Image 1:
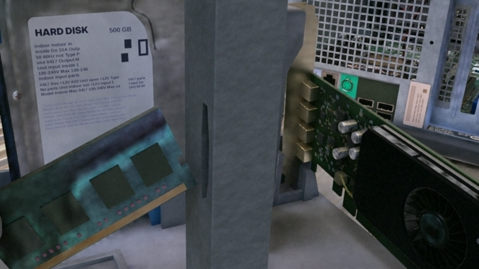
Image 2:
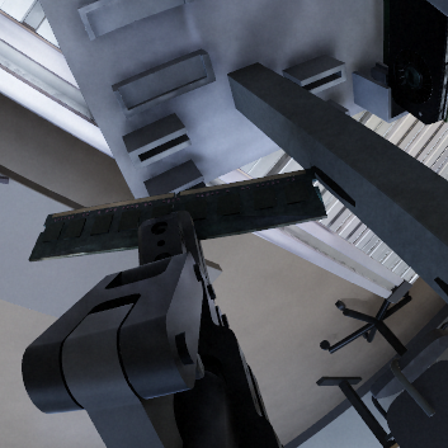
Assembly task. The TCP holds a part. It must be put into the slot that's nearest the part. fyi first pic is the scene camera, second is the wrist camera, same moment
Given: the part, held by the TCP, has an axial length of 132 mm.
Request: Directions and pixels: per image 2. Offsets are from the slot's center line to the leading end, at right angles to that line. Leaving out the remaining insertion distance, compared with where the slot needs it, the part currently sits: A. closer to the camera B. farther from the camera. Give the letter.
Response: A
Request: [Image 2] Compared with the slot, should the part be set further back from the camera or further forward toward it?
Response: Further back
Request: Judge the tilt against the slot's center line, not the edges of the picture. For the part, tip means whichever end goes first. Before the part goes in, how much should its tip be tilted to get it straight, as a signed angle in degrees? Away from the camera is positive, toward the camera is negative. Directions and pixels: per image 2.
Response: +15.6°
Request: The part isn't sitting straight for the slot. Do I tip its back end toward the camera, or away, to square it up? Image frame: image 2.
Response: Toward
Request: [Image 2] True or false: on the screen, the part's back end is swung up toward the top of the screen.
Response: True
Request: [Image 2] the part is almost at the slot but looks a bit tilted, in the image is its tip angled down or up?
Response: its tip is angled down.
